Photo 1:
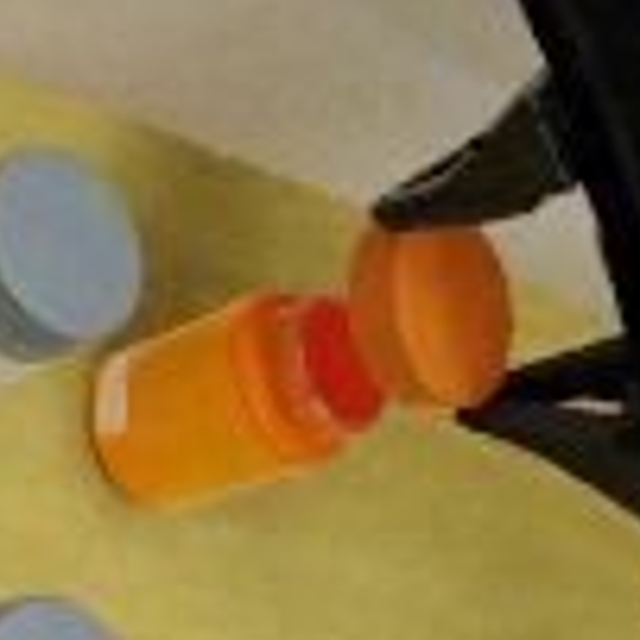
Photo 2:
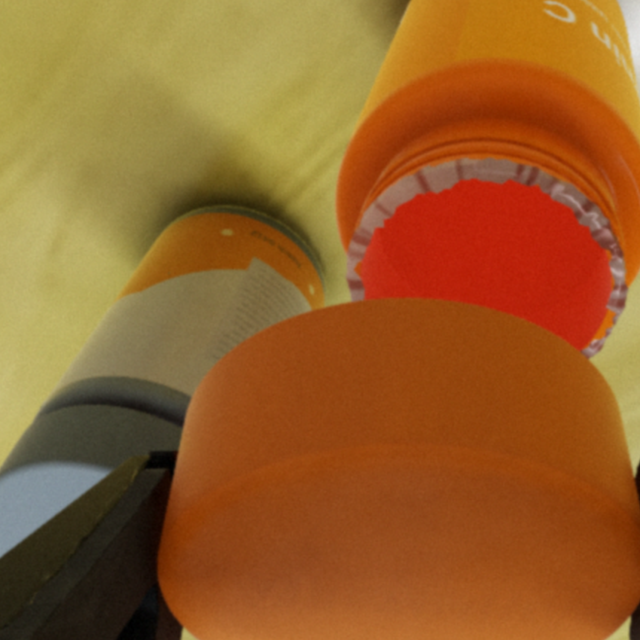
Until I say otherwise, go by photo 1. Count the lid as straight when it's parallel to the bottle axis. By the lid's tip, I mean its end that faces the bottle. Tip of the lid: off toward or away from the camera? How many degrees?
Away, 6°

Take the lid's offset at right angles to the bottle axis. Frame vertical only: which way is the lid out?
Toward the top

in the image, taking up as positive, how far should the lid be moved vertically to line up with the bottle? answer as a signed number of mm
-6.4 mm

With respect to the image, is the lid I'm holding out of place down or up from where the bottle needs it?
up

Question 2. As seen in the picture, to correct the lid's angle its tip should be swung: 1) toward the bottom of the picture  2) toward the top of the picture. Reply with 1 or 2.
1

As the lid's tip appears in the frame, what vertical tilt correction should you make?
Tip tilted down

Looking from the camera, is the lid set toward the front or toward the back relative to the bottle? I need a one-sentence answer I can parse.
It is set toward the front.

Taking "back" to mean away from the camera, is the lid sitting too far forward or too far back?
too far forward

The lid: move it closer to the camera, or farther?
Farther
